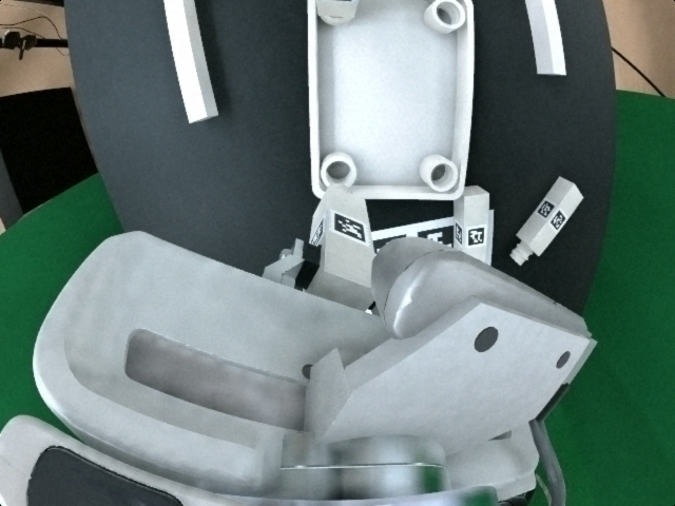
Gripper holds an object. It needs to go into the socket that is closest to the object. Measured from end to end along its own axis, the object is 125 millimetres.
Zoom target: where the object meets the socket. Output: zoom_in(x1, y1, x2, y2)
zoom_in(280, 140, 390, 250)
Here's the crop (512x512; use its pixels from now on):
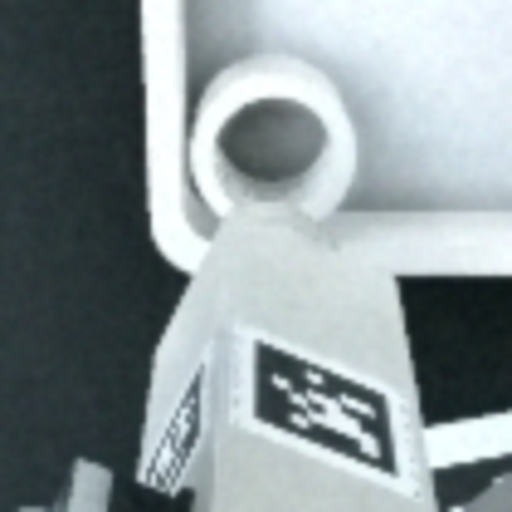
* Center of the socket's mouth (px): (273, 157)
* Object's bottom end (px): (273, 250)
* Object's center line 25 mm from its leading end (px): (274, 312)
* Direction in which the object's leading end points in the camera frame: [0.00, -0.59, 0.81]

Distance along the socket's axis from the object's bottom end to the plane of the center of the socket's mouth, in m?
Unclear from nearly end-on: roughly 0.0140 to 0.0420 m. A look from the side would help.
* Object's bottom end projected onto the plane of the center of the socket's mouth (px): (270, 214)

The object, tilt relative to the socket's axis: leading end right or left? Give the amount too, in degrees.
Right, 1 deg

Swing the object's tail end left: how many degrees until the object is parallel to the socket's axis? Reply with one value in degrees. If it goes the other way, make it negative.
-1

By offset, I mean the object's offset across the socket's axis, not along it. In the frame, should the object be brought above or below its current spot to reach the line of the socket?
Above

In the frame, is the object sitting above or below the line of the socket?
Below

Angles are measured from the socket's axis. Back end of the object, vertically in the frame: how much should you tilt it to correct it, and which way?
7°, up
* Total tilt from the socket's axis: 8 deg
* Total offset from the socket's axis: 0.0116 m
